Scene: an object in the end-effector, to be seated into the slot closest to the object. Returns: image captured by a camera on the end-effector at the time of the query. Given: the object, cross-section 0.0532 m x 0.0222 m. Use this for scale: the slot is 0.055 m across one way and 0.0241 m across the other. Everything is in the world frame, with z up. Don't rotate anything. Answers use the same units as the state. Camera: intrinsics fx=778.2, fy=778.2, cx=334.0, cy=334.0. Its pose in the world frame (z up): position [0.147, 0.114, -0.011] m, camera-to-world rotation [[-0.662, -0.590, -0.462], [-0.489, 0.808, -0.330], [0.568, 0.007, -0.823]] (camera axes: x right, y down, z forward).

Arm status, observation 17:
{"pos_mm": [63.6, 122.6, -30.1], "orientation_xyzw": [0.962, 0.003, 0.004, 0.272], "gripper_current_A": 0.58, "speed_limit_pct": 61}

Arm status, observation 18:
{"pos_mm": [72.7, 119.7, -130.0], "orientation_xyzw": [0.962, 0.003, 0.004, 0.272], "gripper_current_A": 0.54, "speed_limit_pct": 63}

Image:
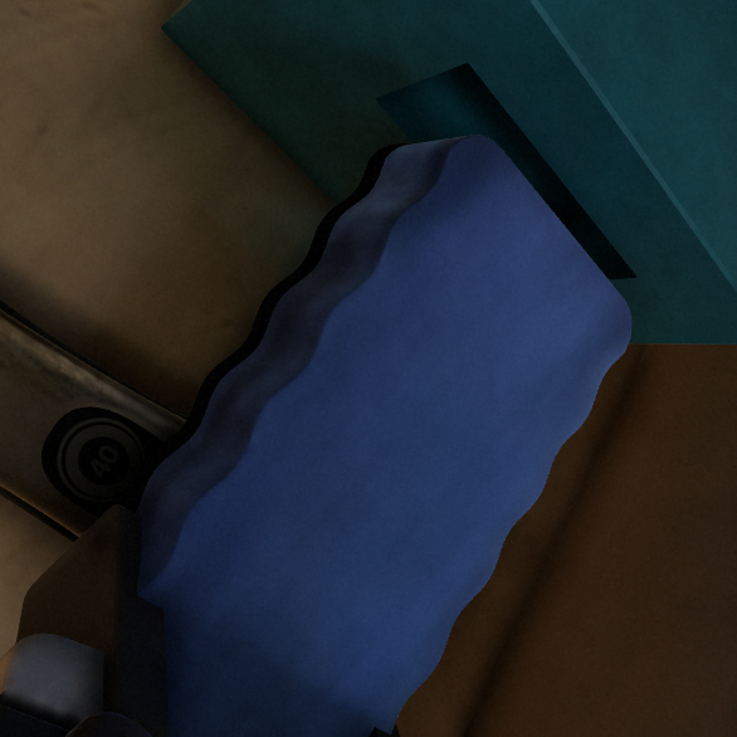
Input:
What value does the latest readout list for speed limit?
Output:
63%
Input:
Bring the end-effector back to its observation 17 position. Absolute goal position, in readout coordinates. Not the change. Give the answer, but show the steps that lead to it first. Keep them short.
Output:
Now at [72.7, 119.7, -130.0]
Move by [-9.1, 2.9, 99.9]
x: 72.7 - 9.1 = 63.6
y: 119.7 + 2.9 = 122.6
z: -130.0 + 99.9 = -30.1
Answer: [63.6, 122.6, -30.1]
